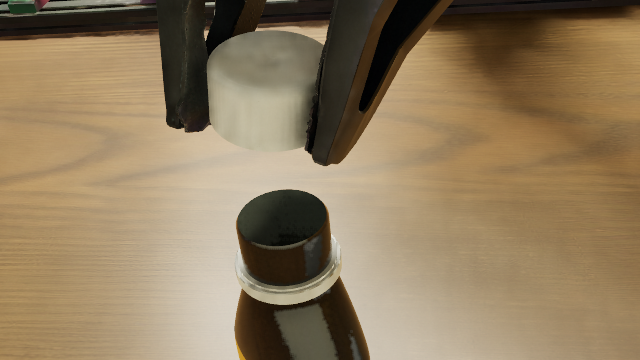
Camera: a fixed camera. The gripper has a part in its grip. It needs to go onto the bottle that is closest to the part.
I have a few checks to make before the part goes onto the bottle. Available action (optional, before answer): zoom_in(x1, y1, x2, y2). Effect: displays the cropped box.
zoom_in(180, 0, 470, 290)
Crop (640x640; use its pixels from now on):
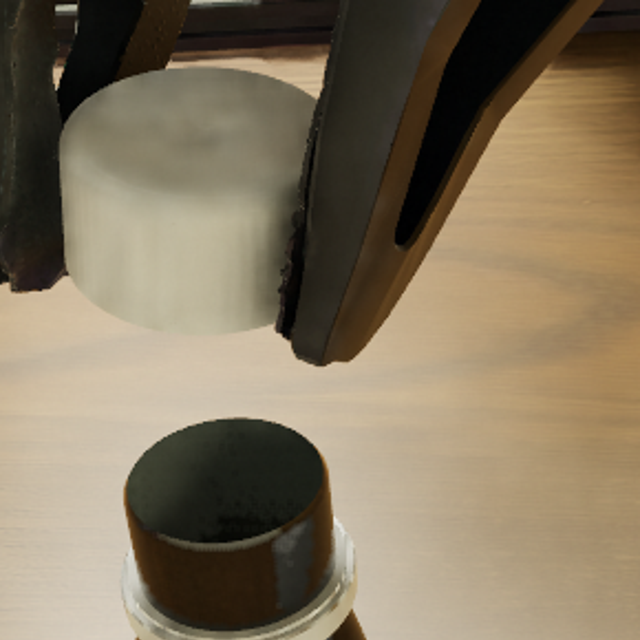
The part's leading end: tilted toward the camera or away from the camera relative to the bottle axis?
Away
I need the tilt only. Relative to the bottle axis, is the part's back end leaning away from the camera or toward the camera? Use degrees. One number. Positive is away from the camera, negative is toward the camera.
-4
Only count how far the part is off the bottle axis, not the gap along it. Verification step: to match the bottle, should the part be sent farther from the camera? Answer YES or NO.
NO
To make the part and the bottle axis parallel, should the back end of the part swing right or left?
Left
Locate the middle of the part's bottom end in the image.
[203, 252]
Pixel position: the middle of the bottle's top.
[225, 477]
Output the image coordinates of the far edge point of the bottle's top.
[216, 416]
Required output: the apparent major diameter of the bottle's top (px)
209
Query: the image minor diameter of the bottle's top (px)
129
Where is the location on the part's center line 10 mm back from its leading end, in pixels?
[202, 175]
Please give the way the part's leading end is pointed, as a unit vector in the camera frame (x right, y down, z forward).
[-0.03, 0.77, 0.64]
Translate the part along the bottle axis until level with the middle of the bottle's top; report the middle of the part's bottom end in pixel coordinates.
[234, 466]
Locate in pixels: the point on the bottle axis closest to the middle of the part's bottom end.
[193, 262]
